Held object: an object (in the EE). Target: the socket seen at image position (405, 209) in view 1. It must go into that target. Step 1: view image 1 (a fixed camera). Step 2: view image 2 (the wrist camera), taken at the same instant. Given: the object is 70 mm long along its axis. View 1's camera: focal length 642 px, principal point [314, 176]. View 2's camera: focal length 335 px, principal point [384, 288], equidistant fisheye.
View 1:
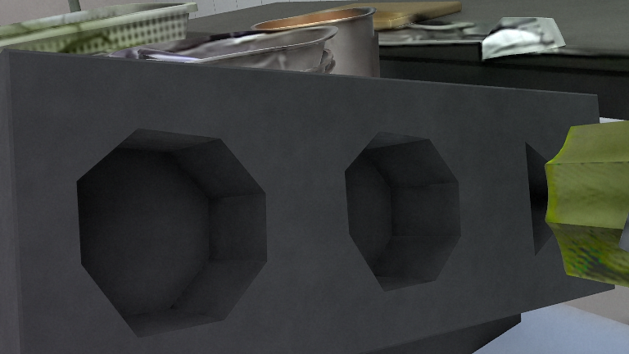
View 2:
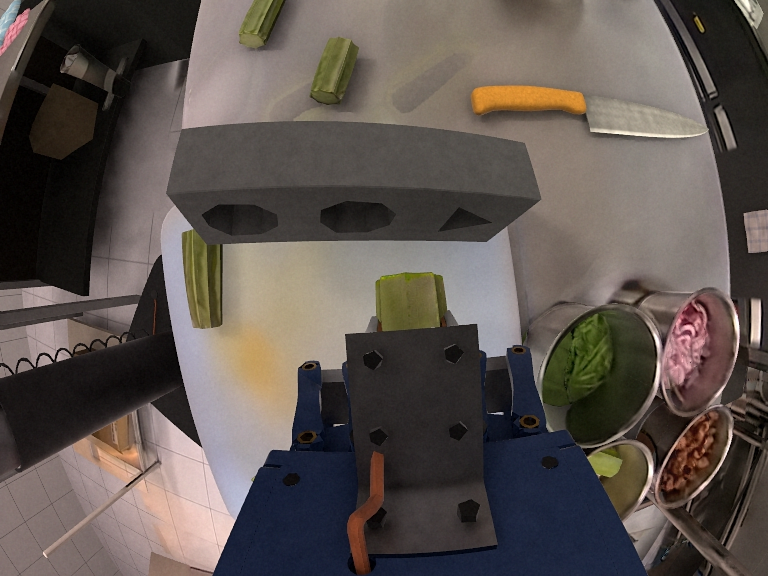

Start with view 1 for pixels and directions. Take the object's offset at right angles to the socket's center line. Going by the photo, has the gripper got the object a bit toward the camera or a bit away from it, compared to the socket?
A bit away from the camera, 27 mm.

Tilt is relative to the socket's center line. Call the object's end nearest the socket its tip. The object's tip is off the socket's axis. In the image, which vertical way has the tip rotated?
Up
